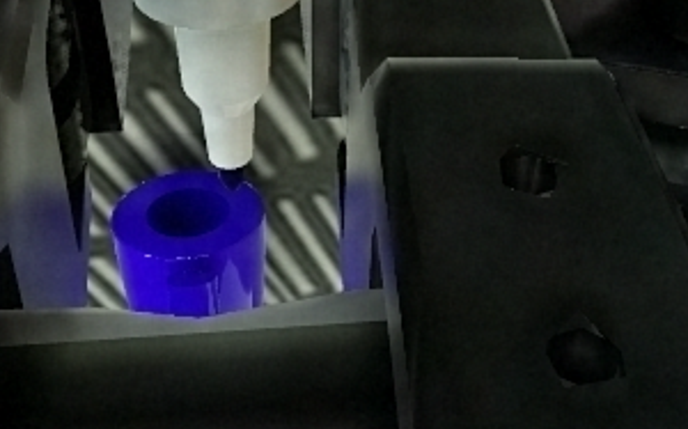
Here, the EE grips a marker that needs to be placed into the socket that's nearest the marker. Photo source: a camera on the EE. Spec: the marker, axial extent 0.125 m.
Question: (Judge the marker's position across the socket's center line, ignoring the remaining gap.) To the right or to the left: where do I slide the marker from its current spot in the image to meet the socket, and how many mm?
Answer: To the left, 6.8 mm

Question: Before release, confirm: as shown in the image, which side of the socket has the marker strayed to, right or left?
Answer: Right

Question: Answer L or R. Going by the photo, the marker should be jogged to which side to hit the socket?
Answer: L
